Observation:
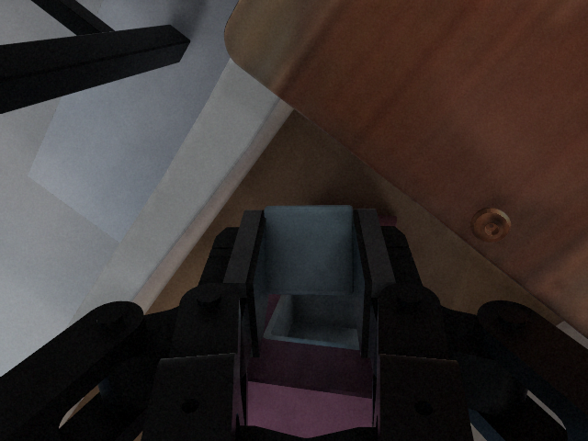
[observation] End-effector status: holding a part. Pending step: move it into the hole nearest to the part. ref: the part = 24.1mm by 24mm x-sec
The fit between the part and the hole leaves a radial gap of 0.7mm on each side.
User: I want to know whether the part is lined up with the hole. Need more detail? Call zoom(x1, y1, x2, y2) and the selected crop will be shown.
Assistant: zoom(220, 170, 430, 380)
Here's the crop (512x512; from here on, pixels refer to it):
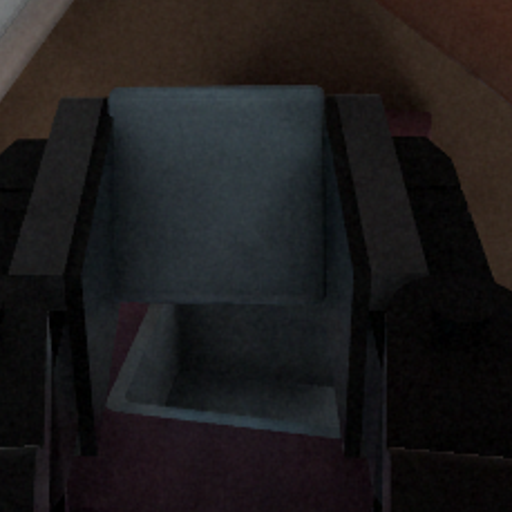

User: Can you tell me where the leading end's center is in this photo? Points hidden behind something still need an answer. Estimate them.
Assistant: (224, 287)

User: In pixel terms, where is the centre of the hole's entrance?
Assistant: (250, 347)

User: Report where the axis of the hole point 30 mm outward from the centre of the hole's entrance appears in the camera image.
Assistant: (246, 126)

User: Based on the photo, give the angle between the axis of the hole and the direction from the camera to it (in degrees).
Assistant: 54°

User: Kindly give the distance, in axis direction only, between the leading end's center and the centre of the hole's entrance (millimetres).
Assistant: 8.4 mm

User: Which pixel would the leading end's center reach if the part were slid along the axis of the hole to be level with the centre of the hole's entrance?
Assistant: (226, 345)

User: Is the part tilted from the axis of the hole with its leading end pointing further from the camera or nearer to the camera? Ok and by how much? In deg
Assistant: nearer, 24°

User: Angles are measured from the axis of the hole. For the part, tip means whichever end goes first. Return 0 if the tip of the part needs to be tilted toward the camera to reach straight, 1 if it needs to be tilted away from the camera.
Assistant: 1

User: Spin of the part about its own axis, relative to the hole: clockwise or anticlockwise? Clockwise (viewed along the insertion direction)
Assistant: anticlockwise

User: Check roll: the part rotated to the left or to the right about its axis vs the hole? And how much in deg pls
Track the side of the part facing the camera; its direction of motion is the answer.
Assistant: right, 7°

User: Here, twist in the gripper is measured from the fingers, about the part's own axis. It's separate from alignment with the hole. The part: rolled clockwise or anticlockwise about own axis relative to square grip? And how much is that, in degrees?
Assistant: clockwise, 4°

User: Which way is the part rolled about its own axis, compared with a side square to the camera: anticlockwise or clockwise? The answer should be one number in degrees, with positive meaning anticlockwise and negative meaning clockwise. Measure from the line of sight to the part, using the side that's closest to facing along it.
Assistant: -4

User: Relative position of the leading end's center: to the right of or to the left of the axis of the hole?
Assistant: left

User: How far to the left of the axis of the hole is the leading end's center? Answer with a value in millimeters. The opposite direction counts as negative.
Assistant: 2.9
